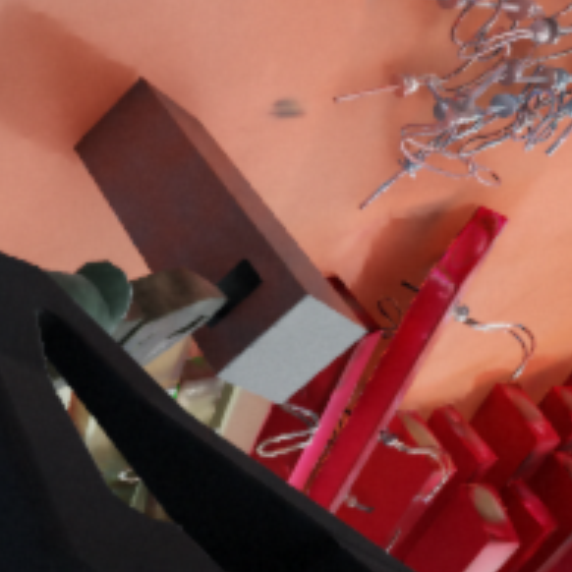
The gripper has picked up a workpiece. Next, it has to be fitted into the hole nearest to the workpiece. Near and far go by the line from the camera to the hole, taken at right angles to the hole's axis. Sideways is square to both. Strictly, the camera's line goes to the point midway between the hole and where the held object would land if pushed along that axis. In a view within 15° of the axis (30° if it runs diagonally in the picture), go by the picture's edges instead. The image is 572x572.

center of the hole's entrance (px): x=227, y=293
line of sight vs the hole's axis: 36°
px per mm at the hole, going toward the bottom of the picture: 3.9
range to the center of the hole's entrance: 25.0 cm
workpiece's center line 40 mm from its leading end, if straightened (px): x=117, y=253
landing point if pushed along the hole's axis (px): x=220, y=308

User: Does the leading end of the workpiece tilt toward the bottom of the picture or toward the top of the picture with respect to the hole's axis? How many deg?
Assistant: up, 17°

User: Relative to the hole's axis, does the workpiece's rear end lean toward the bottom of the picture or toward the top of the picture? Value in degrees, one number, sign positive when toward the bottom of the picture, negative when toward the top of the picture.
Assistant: 17

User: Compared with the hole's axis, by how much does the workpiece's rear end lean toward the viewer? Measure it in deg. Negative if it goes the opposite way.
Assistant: 17
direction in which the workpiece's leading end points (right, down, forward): [0.55, -0.05, 0.83]
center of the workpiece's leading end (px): x=212, y=303
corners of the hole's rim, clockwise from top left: x=193, y=304, x=245, y=256, x=263, y=281, x=210, y=330
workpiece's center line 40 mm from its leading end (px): x=135, y=325
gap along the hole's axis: 3.9 mm

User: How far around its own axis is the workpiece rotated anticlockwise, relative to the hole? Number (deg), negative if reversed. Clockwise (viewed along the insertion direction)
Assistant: -1

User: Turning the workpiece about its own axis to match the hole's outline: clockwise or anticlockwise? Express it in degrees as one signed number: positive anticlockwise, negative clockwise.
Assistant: 1
